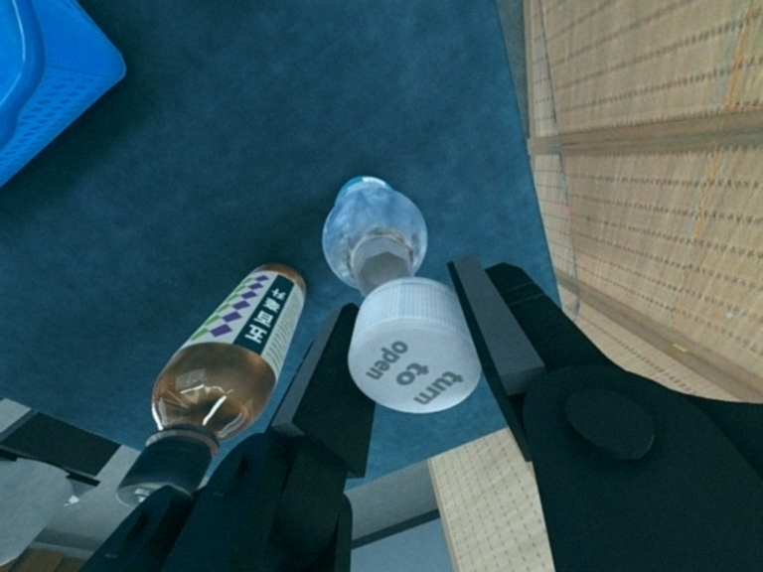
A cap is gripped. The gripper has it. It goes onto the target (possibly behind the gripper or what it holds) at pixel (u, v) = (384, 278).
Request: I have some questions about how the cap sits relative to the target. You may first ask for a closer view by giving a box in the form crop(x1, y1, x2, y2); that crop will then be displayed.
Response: crop(280, 160, 510, 390)
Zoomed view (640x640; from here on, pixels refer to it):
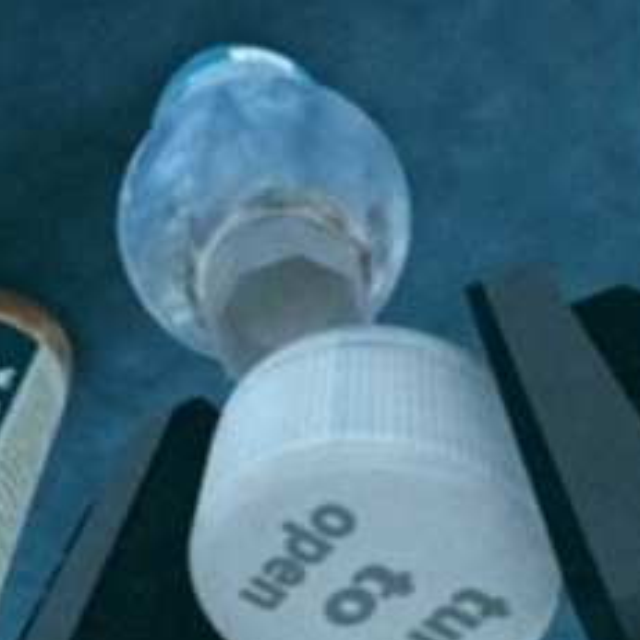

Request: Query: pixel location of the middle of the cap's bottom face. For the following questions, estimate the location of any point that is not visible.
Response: [369, 461]

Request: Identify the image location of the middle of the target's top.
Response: [291, 328]

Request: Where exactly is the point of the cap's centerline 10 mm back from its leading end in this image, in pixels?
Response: [367, 532]

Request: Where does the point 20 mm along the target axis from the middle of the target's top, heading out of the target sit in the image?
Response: [311, 402]

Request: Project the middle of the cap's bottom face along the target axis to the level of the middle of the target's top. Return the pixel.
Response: [317, 315]

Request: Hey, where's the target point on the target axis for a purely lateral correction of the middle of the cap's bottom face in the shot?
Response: [331, 478]

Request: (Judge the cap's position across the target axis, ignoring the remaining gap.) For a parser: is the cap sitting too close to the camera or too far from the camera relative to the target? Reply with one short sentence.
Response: It is too close to the camera.

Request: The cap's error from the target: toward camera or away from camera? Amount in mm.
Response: Toward camera, 0.8 mm.

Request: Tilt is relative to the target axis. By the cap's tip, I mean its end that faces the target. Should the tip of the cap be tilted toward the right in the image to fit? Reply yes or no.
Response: no

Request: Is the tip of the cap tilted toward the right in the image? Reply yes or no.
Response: yes

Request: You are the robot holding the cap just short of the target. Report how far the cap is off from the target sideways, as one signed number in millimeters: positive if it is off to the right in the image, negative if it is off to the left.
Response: +4.2 mm

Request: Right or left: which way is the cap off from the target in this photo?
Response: It's off to the right.

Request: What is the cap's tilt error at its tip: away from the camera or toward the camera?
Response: The tip is off by 4° away from the camera.
